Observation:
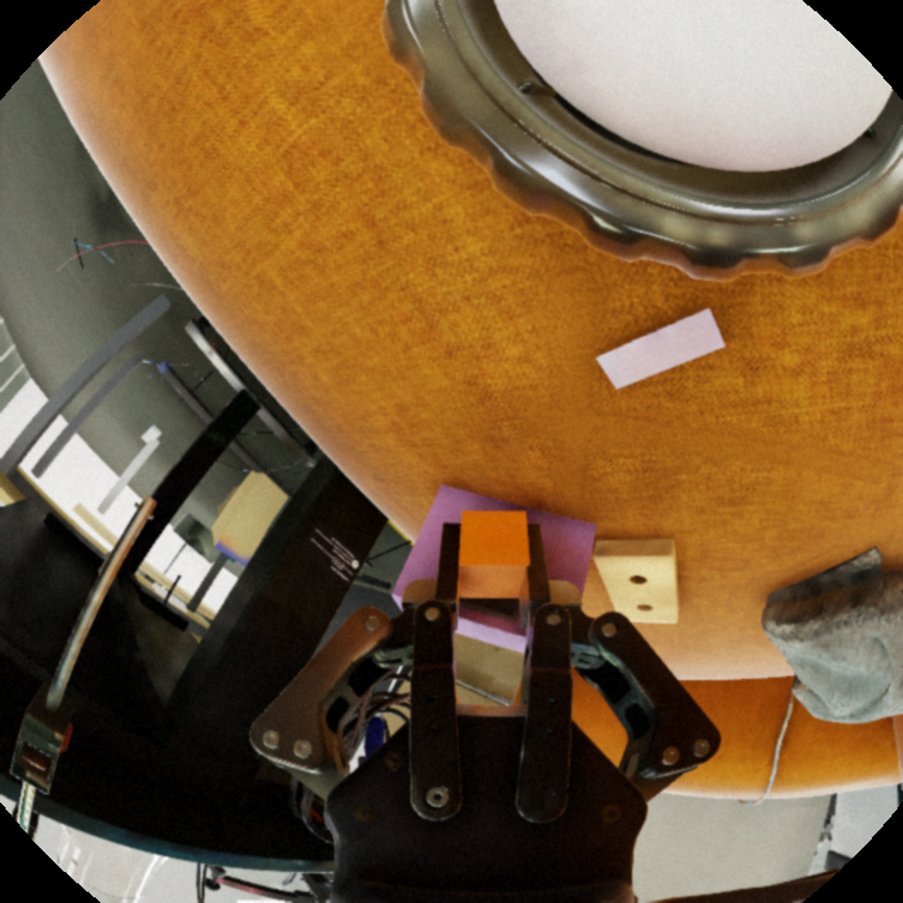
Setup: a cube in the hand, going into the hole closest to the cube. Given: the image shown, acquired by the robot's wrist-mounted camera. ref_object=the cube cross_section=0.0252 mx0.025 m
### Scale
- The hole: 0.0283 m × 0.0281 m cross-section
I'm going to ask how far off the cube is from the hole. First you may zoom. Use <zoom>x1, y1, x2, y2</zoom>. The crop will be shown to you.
<zoom>400, 500, 570, 670</zoom>
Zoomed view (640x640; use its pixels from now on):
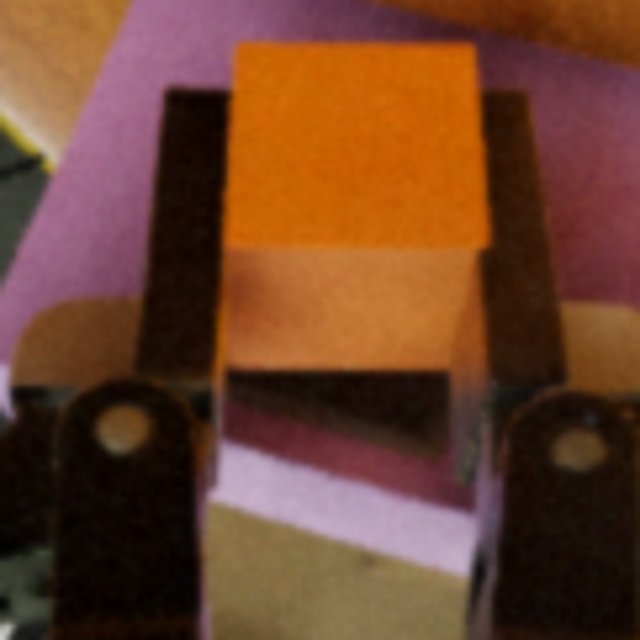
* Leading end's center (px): (346, 271)
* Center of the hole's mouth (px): (344, 291)
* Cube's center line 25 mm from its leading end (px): (356, 142)
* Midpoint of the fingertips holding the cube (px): (351, 152)
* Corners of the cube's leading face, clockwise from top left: (239, 178), (453, 180), (462, 371), (229, 368)
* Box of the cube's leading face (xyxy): [229, 178, 462, 371]
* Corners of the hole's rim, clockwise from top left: (268, 155), (493, 217), (426, 438), (186, 365)
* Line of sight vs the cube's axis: 31°
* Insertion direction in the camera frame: [0.07, 0.63, 0.77]
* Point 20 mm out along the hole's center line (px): (348, 224)
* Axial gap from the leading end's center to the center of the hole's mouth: 5.4 mm
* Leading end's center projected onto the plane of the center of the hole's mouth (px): (345, 288)
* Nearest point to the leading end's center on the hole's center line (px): (345, 275)
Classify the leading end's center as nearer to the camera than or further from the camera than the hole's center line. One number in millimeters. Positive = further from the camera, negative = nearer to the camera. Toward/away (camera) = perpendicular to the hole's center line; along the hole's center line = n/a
0.4
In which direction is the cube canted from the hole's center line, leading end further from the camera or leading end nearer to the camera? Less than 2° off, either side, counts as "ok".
Nearer
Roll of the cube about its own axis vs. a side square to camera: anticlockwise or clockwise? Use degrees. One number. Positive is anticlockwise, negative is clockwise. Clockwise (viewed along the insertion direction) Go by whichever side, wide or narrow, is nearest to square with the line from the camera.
4
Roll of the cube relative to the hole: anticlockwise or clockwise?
Anticlockwise
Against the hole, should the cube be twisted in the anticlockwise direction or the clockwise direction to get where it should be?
clockwise
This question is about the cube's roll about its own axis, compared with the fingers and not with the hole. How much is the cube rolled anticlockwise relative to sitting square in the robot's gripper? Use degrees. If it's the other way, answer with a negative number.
0
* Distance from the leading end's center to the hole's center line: 0.4 mm
